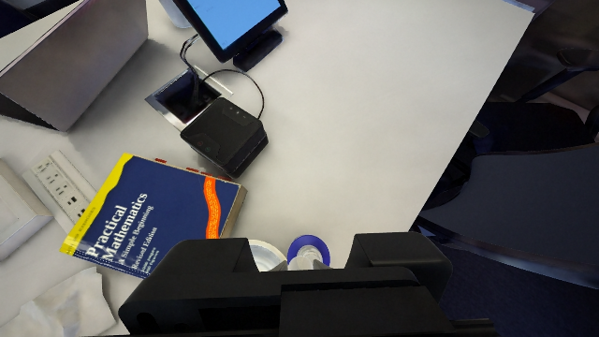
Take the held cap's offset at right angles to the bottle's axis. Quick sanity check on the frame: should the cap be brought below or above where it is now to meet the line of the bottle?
Above
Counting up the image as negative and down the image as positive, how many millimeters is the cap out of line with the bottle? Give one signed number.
+3.0 mm
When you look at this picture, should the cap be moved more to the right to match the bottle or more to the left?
right
